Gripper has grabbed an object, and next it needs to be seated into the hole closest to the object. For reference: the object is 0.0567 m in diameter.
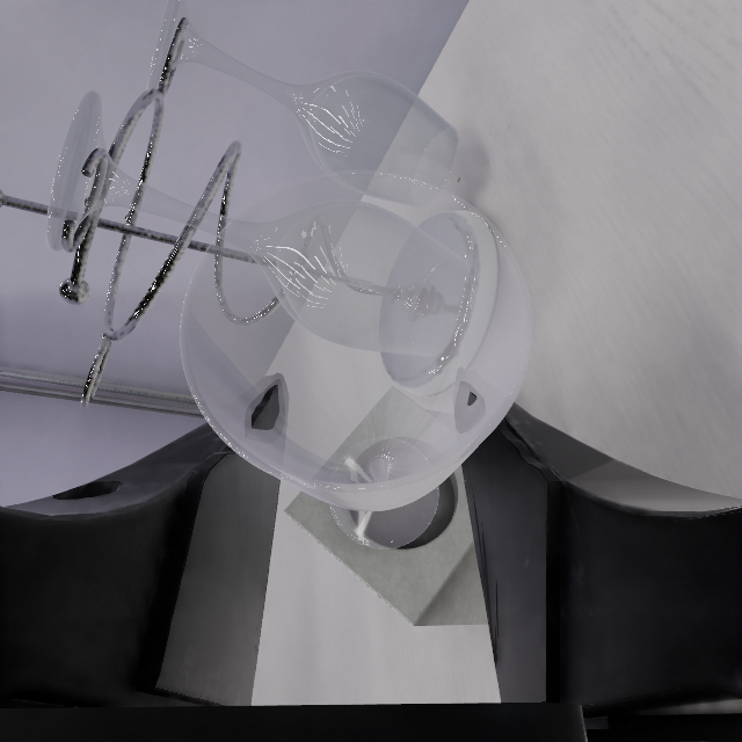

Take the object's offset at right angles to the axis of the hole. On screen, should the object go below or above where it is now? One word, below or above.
above
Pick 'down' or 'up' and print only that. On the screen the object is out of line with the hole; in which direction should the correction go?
up
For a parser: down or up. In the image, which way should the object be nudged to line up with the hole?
up
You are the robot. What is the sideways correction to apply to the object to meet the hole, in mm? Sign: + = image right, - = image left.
+9.5 mm
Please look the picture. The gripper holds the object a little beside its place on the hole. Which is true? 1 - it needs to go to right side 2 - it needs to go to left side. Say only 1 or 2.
1
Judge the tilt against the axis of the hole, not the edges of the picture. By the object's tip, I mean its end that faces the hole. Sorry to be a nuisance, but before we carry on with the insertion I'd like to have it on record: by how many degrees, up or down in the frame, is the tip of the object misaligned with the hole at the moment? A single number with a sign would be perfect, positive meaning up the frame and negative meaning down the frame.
+5°
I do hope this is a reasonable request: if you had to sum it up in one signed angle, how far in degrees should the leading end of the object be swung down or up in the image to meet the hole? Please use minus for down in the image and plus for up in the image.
-5°
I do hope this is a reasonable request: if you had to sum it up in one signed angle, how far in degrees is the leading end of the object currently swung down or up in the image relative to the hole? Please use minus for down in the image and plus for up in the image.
+5°
